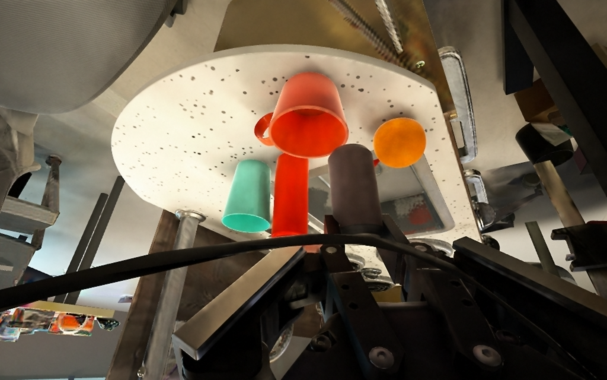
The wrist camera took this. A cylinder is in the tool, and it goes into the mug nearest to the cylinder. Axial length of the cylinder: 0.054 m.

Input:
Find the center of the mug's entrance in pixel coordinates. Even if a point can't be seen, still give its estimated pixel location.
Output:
(308, 135)
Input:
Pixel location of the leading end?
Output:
(349, 153)
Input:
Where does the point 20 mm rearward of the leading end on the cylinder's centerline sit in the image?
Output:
(352, 182)
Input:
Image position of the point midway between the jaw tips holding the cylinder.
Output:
(355, 226)
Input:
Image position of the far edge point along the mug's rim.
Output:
(310, 157)
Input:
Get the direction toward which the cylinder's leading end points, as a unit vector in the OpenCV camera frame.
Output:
[-0.04, -0.91, 0.41]
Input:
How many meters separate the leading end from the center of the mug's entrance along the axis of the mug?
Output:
0.028 m
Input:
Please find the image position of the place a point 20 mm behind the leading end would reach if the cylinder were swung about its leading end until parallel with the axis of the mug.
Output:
(350, 181)
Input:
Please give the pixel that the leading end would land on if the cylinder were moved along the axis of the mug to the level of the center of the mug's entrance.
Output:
(347, 119)
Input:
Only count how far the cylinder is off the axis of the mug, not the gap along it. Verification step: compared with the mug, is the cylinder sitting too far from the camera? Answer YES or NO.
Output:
NO
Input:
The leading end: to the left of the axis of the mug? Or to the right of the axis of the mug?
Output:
right
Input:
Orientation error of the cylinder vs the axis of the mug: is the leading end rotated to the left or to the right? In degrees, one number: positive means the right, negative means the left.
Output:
-4
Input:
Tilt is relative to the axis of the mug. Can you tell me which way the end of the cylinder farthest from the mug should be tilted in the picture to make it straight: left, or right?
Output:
Left
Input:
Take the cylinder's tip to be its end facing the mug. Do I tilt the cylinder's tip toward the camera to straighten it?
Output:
No.
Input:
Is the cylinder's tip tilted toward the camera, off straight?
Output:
Yes.
